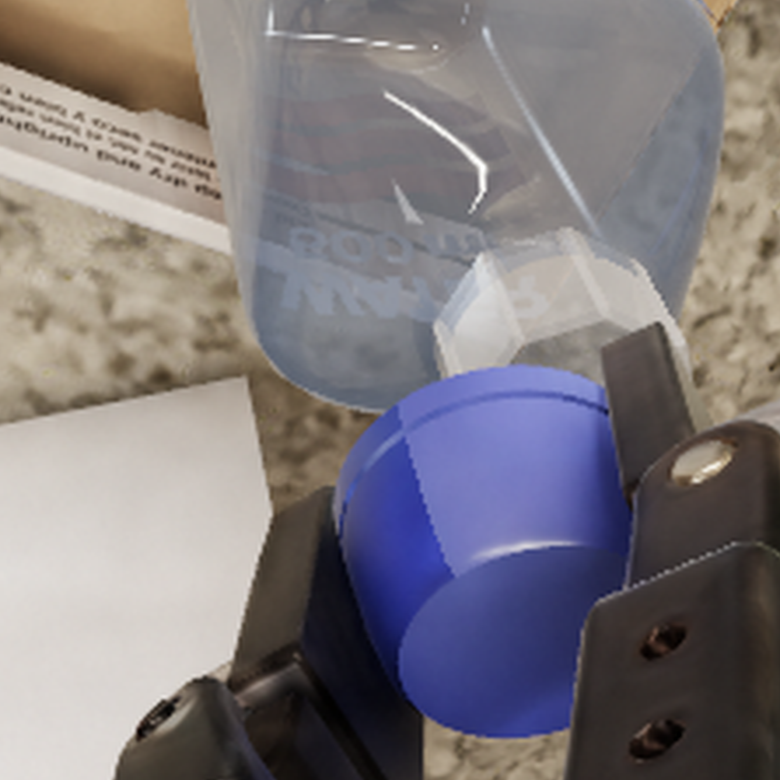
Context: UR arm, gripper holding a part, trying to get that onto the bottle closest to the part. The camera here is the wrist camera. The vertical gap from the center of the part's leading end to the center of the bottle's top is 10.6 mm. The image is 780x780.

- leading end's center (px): [492, 486]
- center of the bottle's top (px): [582, 414]
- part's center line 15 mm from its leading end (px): [522, 595]
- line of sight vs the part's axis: 44°
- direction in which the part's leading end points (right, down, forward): [-0.19, -0.64, 0.74]
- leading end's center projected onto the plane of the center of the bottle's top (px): [471, 425]

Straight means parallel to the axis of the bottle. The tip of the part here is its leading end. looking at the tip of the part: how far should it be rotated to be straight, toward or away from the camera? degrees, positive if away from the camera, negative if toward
+4°

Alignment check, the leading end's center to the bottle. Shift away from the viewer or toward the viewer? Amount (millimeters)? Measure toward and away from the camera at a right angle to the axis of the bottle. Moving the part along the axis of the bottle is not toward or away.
4.0 mm away

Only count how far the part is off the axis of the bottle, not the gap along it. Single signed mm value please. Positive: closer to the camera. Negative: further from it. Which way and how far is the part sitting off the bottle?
4.0

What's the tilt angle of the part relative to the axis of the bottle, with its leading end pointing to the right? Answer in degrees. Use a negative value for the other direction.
2

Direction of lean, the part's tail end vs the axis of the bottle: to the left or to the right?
left
